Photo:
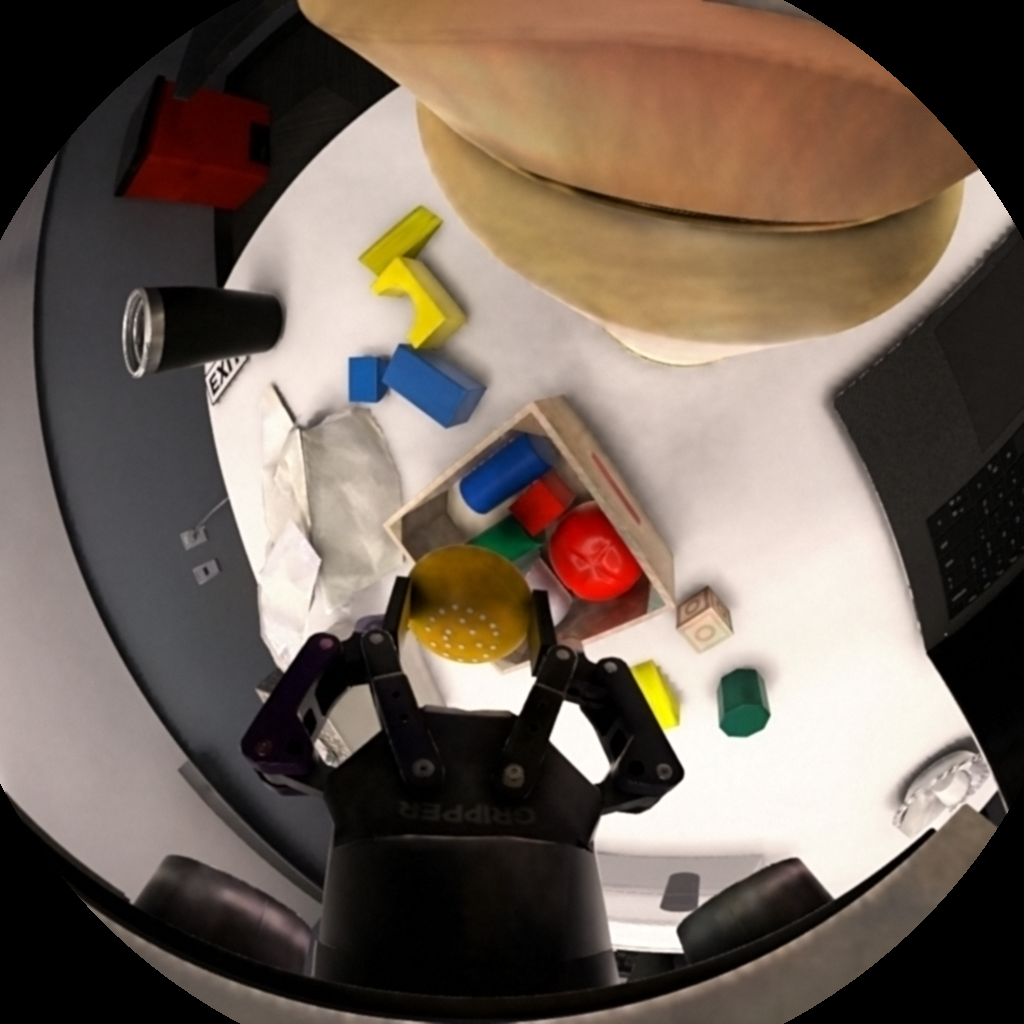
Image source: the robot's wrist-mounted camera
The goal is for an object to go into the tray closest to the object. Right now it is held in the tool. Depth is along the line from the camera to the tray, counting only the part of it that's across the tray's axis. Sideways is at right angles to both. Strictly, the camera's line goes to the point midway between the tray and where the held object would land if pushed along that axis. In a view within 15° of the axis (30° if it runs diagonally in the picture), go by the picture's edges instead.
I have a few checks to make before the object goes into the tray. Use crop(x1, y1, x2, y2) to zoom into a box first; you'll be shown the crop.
crop(160, 320, 700, 860)
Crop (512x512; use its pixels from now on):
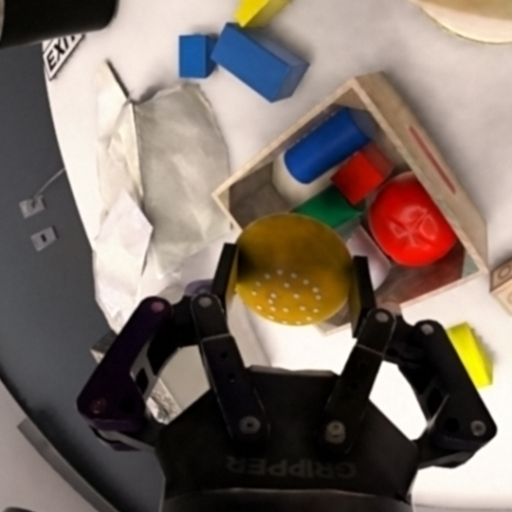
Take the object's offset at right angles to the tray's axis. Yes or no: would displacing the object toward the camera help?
Yes
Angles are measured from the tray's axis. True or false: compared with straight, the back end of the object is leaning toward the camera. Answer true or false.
true
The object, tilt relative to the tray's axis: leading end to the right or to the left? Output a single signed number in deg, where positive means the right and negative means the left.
-12
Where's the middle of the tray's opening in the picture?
(336, 231)
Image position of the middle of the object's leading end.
(292, 266)
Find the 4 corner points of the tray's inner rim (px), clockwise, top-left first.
(217, 195), (353, 85), (479, 270), (324, 333)
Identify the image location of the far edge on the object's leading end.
(265, 303)
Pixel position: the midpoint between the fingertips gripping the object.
(294, 258)
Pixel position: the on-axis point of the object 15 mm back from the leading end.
(287, 282)
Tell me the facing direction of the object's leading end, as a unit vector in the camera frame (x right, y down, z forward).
[0.10, -0.34, 0.94]
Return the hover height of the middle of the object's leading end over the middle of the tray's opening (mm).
36
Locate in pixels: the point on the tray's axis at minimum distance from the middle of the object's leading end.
(312, 262)
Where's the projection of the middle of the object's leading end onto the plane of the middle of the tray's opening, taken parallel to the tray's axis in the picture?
(318, 236)
